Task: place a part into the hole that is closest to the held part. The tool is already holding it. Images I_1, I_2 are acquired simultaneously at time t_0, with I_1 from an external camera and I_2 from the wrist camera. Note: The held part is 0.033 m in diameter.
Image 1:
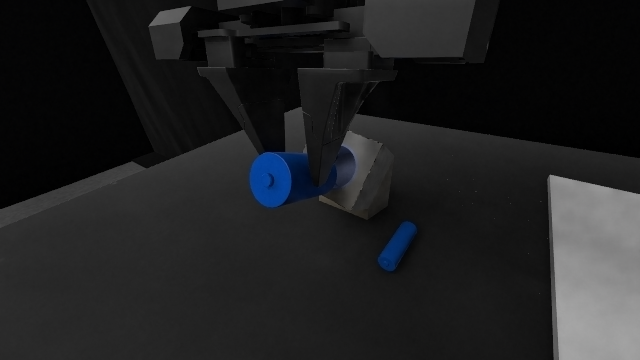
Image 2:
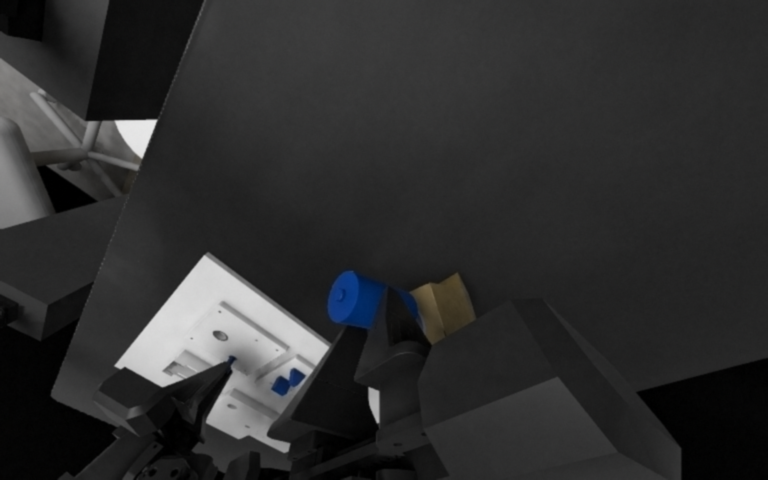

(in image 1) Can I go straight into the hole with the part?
Not yet. Swing the part's tail end 9° toward the top of the picture and 3° to the near side, pivoting on its leading end. Shift the part 9.5 mm toward the top of the picture and 8.3 mm to the near side. Then push it straight in.
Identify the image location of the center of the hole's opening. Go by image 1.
(334, 166)
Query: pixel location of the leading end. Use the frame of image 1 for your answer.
(318, 174)
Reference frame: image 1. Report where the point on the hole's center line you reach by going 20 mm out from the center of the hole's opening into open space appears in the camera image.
(324, 163)
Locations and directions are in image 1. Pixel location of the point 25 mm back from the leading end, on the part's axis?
(300, 176)
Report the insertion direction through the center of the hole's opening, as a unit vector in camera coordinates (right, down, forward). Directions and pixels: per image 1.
[0.42, 0.07, 0.90]
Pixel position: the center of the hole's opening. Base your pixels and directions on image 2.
(405, 328)
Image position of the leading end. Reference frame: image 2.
(401, 312)
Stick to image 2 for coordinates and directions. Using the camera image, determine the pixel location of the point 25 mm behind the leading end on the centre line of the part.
(379, 305)
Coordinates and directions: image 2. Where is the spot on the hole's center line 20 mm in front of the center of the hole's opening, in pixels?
(388, 329)
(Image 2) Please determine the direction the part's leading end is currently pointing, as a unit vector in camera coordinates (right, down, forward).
[0.71, 0.38, 0.60]
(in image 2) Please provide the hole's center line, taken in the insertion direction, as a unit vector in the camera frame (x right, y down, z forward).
[0.70, 0.23, 0.68]
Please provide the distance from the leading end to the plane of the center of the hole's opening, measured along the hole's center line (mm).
8.2
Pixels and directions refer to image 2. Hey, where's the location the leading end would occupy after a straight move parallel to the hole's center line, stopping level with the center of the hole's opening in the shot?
(408, 312)
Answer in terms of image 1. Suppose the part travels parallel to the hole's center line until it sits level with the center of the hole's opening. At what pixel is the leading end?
(322, 175)
